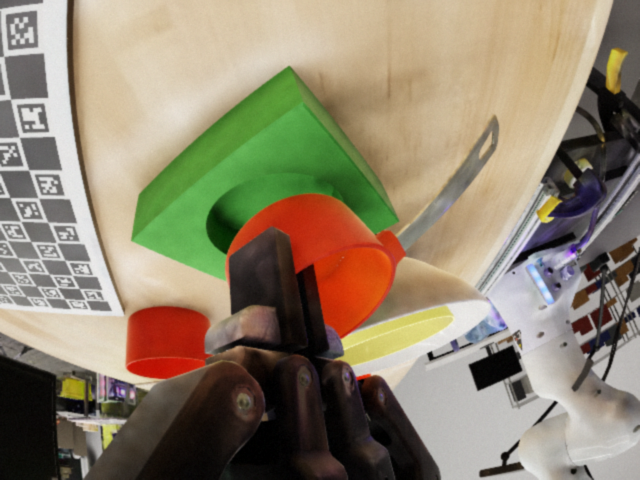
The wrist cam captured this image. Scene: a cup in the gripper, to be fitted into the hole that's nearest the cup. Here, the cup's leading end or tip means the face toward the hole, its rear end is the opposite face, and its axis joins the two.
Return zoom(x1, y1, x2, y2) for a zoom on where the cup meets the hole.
zoom(170, 100, 490, 420)
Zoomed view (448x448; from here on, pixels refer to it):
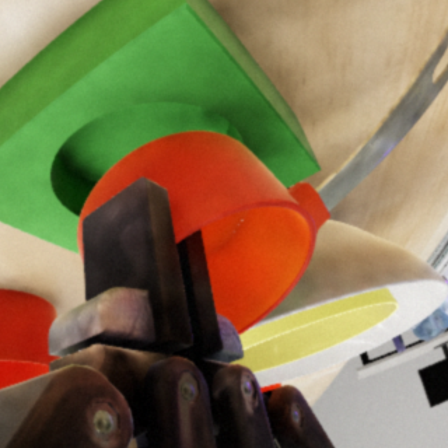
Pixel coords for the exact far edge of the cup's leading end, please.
(184, 266)
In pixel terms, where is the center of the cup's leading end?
(170, 212)
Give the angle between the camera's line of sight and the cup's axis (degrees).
49
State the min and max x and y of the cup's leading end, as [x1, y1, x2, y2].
[76, 128, 251, 279]
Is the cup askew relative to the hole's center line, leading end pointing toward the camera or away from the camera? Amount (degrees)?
11° away
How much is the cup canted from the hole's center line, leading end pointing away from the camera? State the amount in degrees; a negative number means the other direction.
11
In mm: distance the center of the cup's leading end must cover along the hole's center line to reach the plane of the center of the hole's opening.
16.8 mm
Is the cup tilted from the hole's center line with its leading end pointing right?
No
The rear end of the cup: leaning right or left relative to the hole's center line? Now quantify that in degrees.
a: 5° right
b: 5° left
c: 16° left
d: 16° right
d
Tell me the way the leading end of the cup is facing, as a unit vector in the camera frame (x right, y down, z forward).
[-0.48, -0.61, 0.64]
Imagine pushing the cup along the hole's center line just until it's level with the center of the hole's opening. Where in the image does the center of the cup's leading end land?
(161, 170)
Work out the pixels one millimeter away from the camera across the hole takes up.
1.8
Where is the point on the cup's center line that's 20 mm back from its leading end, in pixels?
(200, 256)
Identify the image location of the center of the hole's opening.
(149, 175)
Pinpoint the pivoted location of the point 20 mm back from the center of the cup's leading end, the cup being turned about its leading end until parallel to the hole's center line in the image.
(182, 269)
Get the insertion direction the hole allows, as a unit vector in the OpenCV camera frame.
[-0.22, -0.81, 0.54]
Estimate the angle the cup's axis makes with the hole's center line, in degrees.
20
